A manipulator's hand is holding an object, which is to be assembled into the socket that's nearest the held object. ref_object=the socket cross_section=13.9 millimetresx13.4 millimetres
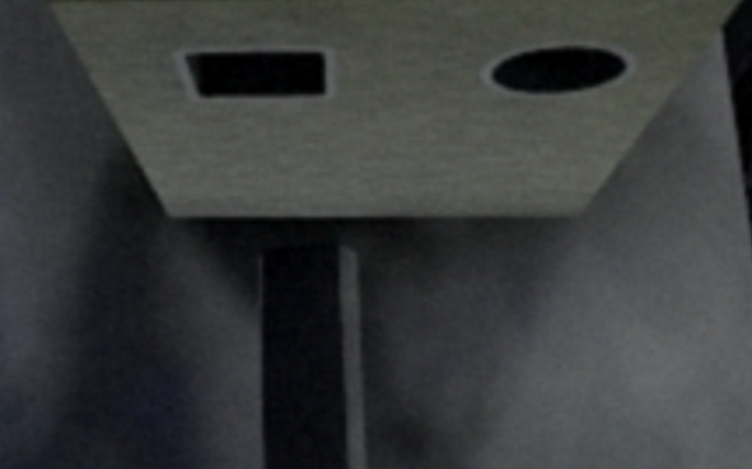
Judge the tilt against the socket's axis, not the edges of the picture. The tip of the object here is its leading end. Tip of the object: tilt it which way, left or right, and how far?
4° to the right
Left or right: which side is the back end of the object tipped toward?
Right
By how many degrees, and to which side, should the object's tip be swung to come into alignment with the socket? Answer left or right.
4 degrees, right
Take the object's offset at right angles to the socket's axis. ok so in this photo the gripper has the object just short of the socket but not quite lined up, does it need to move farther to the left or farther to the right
farther to the left
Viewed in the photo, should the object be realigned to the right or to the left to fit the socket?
Left
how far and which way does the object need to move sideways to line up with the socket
6 mm left
